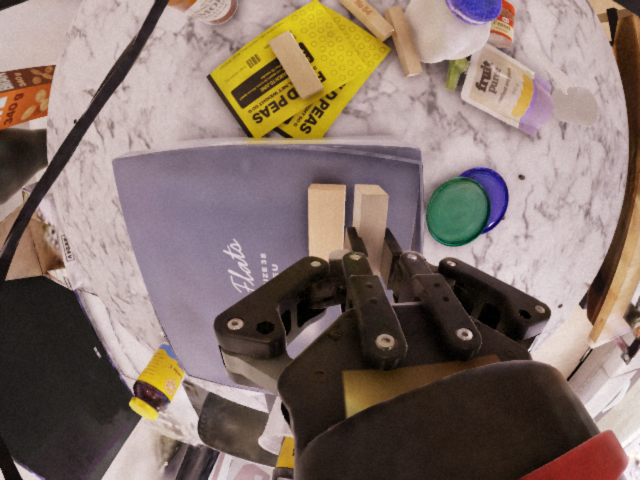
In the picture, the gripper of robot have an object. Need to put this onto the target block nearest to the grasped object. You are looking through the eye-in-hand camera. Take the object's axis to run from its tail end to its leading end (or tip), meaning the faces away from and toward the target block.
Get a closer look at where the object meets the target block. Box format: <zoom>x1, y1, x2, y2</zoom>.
<zoom>280, 130, 470, 320</zoom>
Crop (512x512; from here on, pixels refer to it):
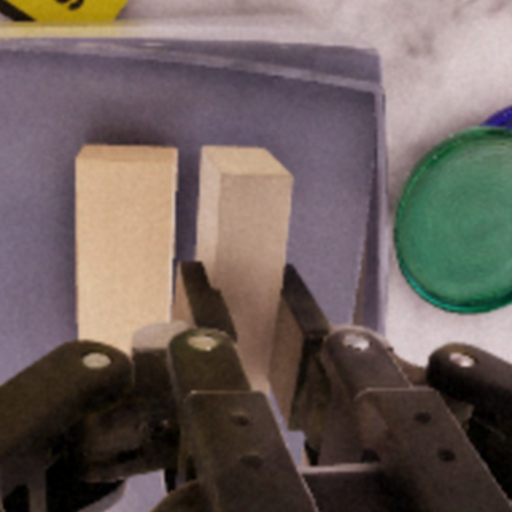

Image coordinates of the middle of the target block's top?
[123, 295]

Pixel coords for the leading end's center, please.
[222, 300]

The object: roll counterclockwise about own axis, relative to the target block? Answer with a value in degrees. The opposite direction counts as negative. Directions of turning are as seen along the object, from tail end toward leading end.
-1

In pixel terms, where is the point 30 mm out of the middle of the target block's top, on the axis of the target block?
[111, 352]

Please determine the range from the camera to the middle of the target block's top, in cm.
20.3 cm

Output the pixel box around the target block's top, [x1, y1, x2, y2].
[73, 157, 177, 413]

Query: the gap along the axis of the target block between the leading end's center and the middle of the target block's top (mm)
17.8 mm

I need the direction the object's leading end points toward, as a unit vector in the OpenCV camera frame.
[-0.03, -0.39, 0.92]

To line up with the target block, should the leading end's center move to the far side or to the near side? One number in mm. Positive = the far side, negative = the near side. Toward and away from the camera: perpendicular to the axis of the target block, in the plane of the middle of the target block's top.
9.9

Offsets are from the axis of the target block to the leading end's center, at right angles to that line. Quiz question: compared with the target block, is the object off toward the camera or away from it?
Toward it

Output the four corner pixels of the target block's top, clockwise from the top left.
[73, 157], [177, 161], [165, 413], [77, 408]

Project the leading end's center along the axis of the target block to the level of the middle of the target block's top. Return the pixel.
[220, 270]

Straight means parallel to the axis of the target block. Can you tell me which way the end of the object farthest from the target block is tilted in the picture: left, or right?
Right

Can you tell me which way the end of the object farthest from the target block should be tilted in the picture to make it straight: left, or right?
Left

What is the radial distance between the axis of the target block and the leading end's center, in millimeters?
27.1 mm
